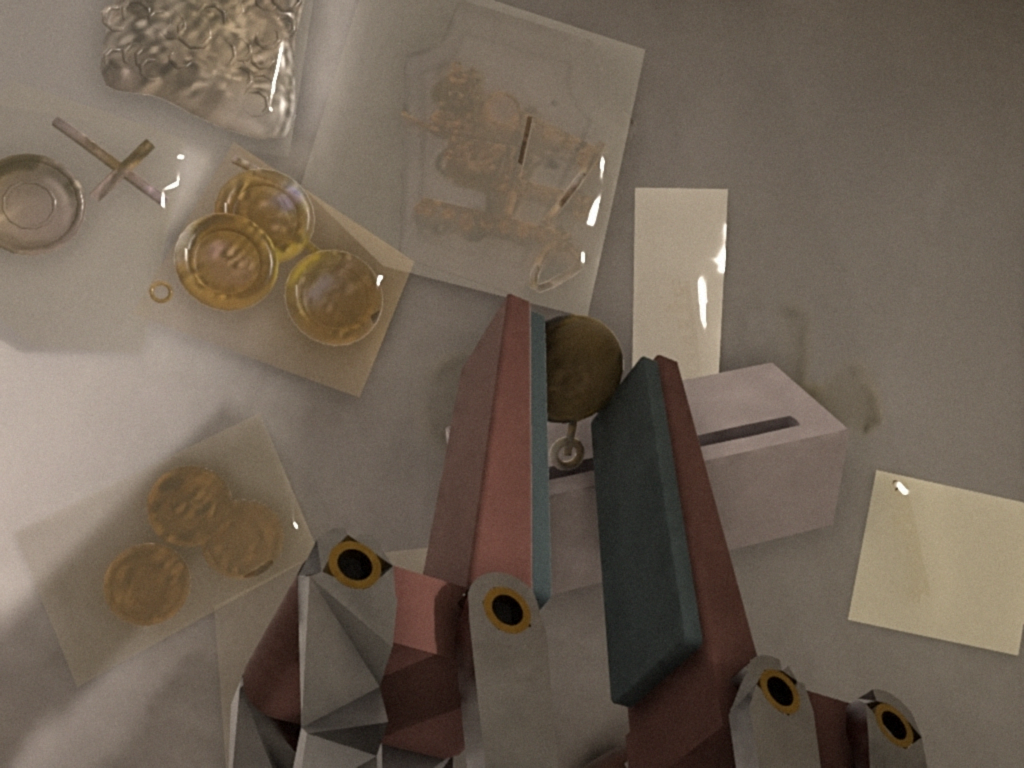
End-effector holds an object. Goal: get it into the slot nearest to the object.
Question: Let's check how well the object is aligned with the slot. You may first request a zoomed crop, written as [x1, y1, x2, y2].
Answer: [420, 280, 670, 530]
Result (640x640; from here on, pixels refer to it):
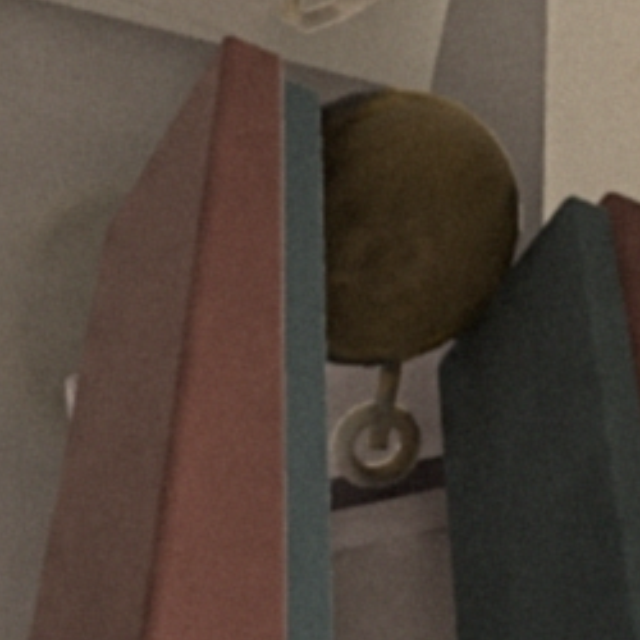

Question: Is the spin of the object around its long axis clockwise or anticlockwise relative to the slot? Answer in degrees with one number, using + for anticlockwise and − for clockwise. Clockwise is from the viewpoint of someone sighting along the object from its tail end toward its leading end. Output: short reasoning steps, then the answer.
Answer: Across its leading end, its midline runs from x=339, y=487 to x=411, y=482
Matched to the slot, that would run from x=341, y=490 to x=409, y=479
So it's rolled about 9° clockwise
Final answer: -9

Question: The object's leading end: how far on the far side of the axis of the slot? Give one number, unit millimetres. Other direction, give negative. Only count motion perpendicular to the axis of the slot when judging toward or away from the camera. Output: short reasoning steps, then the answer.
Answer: Leading end at x=375, y=484, slot at x=384, y=483
Gap along the axis ≈ 0.2 mm
Pushed straight in, it lands at x=375, y=486
Its miss has a component of 3.2 px nearer to the camera
Scale that way ≈ 7.83 px/mm
Offset = 3.2 / 7.83 = 0.4 mm
Final answer: -0.4

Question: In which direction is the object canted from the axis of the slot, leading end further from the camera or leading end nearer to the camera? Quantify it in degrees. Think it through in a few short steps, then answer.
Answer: Leading end at x=375, y=484
30 mm back along its center line: x=380, y=110
If it were straight, that would be at x=373, y=131
The difference has a component of 24.4 px further from the camera
At about 6.6 px/mm, that's 24.4 / 6.6 = 3.7 mm
Its tail end leans asin(3.7 / 30) = 7° that way, so its leading end points nearer to the camera
Final answer: nearer, 7°

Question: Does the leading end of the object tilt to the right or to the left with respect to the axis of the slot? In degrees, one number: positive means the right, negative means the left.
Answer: -1

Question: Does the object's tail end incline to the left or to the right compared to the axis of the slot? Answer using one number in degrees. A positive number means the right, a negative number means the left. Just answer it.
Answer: +1

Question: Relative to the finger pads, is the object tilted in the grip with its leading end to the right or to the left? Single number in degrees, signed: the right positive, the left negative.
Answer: +26
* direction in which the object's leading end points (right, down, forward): [0.01, 0.92, 0.40]
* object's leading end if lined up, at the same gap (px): x=384, y=481
